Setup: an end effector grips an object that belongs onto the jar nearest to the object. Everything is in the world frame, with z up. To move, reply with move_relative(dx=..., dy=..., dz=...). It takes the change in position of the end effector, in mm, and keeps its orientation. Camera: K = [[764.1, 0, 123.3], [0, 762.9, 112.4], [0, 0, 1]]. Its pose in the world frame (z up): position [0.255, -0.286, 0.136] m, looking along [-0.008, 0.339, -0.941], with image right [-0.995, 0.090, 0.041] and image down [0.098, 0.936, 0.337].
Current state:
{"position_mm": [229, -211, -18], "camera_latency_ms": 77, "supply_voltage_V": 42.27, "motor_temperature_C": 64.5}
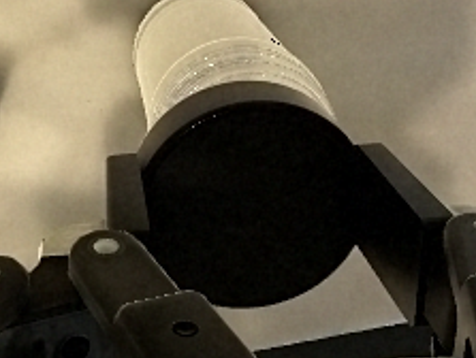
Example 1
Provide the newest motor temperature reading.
64.5 C
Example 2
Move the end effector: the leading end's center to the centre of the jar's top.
move_relative(dx=-6, dy=1, dz=-15)
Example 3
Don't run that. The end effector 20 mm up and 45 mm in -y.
move_relative(dx=0, dy=-45, dz=20)
